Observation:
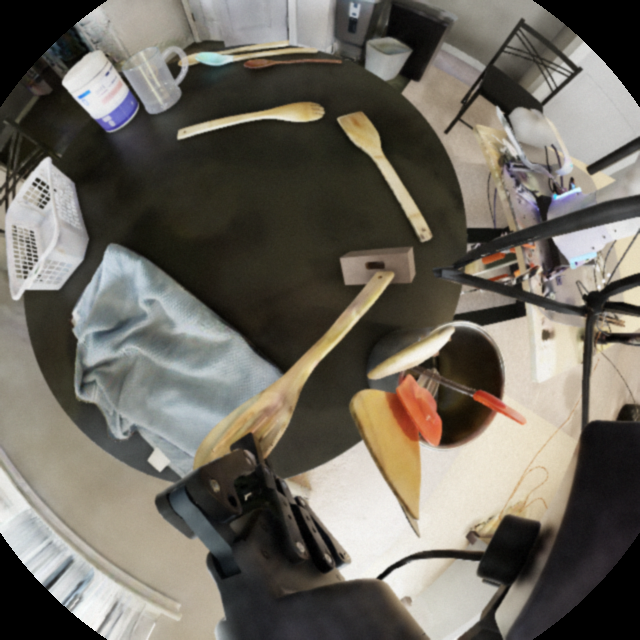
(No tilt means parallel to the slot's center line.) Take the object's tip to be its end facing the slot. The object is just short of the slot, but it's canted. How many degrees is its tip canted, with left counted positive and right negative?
-8°

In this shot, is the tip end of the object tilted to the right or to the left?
It's tilted to the right.

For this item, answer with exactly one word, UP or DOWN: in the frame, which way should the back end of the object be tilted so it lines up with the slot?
UP

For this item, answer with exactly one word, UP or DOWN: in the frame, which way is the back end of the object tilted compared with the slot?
DOWN

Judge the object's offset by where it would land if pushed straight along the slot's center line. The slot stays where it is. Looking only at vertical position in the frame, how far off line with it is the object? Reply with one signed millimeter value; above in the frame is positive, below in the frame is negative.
-6.2 mm

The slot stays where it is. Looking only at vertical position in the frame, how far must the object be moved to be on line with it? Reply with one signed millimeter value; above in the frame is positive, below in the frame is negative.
+6.2 mm

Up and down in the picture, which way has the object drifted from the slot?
Down

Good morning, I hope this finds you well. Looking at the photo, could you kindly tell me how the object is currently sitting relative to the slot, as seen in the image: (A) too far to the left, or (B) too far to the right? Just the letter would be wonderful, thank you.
B
